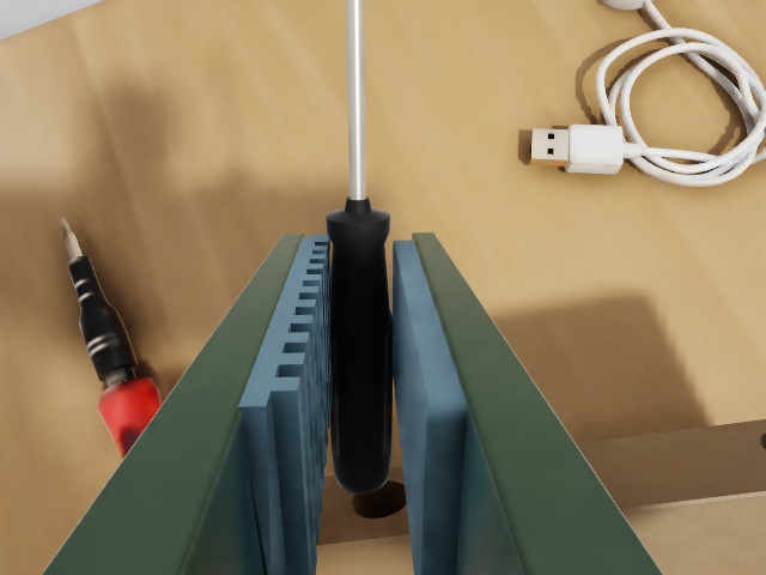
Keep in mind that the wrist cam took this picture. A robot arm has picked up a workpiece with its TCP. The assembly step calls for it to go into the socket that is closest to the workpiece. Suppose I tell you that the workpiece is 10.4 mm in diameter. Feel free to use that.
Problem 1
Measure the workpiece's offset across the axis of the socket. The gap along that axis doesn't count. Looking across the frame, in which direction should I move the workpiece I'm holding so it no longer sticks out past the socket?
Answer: To the right.

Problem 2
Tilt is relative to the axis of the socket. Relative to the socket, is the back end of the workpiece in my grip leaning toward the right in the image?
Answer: Yes

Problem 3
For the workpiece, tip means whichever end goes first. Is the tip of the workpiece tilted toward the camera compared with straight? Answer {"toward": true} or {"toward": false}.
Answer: {"toward": false}

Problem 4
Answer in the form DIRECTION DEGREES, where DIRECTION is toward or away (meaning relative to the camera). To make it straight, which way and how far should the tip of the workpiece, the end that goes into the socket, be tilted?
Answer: toward 10

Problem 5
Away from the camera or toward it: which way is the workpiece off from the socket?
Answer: toward
